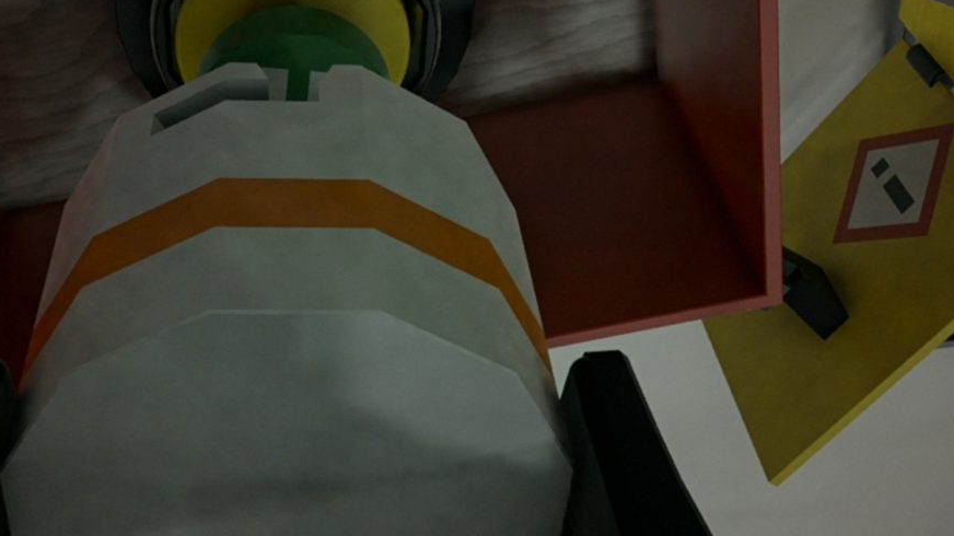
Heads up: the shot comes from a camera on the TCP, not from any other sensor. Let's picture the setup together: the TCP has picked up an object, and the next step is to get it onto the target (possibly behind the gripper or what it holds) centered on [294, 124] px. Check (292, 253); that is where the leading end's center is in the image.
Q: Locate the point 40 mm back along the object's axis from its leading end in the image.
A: (291, 466)
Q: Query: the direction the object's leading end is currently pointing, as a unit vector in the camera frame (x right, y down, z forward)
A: [-0.06, -0.60, 0.80]
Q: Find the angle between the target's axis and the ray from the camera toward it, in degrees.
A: 31.4°
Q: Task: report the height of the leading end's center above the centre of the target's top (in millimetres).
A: 32.5 mm
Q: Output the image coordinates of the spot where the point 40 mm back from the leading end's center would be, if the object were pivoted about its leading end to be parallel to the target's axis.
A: (294, 462)
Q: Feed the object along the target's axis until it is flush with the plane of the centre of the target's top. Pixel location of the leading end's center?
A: (291, 132)
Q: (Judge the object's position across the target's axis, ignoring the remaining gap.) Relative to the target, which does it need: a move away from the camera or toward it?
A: toward
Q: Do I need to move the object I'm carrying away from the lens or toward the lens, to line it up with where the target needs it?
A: I need to move it toward the lens.
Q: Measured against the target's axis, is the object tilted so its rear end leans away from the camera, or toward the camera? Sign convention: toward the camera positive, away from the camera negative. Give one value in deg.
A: -1.0
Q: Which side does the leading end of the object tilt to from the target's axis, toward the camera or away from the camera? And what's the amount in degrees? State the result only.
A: toward, 1.0°
